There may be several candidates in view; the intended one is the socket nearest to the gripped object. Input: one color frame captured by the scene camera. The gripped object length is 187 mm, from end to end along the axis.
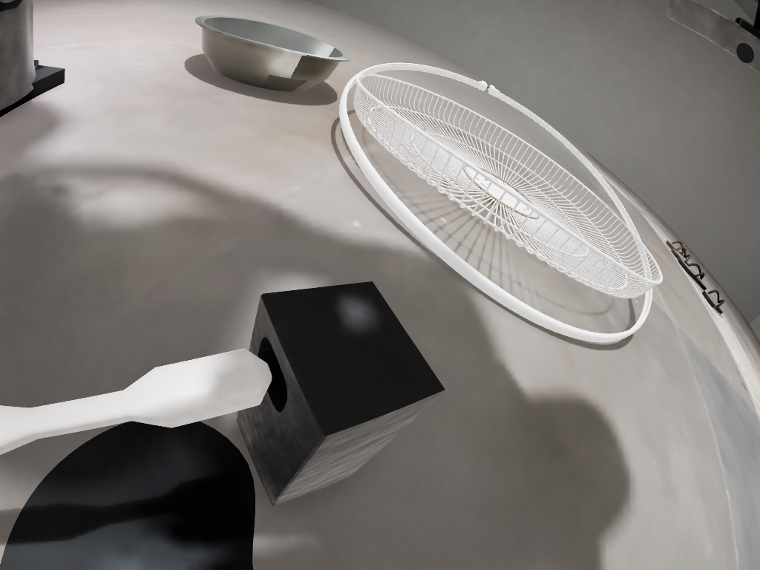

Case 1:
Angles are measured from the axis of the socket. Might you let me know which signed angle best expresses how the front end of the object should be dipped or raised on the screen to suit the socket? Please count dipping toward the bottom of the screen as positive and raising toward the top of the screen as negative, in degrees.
+2°
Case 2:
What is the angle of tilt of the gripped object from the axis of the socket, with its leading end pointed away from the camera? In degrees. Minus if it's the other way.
-4
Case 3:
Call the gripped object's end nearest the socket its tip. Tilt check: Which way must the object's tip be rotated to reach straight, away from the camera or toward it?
The tip must be rotated 4° away from the camera.
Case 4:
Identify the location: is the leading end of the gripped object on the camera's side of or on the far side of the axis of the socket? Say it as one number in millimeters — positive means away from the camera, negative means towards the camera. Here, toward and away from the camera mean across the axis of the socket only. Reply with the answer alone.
-6
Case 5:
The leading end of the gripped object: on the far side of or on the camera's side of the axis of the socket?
camera's side
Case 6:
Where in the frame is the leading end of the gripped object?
(268, 372)
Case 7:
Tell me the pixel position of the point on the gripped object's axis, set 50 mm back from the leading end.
(52, 420)
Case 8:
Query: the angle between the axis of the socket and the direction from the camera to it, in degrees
72 degrees
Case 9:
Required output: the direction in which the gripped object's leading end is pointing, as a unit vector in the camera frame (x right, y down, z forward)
[0.81, -0.15, 0.57]
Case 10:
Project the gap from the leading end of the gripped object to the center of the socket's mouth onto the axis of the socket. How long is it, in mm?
2 mm
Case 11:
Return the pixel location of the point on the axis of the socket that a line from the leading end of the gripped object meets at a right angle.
(262, 377)
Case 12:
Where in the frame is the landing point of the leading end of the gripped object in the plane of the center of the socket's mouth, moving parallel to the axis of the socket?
(278, 370)
